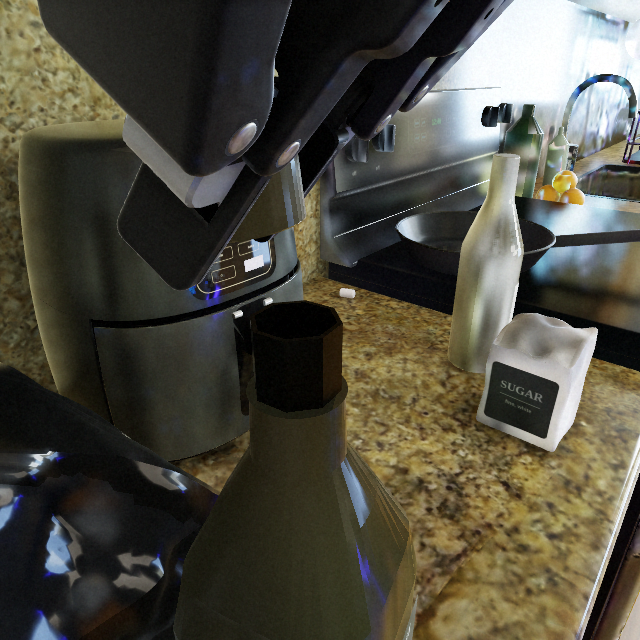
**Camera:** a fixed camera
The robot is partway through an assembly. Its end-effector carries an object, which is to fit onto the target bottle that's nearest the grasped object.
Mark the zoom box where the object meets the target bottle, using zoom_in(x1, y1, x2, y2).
zoom_in(60, 160, 430, 530)
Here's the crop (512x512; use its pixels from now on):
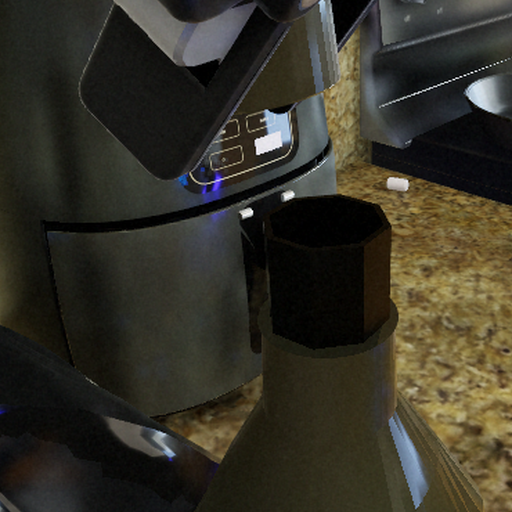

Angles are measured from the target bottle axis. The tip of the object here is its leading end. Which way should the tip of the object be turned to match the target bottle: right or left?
Left

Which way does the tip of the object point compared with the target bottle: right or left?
Right

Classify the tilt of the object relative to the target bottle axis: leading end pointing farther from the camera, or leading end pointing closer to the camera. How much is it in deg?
Closer, 2 degrees

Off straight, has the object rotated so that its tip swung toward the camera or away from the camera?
Toward the camera

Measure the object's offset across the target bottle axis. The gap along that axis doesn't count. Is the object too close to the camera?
Yes.
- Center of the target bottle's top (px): [325, 220]
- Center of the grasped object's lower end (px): [249, 90]
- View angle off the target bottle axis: 64 degrees
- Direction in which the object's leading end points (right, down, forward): [0.12, 0.90, 0.42]
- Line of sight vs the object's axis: 77 degrees
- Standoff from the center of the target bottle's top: 29.2 mm
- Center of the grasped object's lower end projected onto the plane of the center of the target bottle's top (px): [260, 239]
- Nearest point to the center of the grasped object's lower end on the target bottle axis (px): [321, 77]
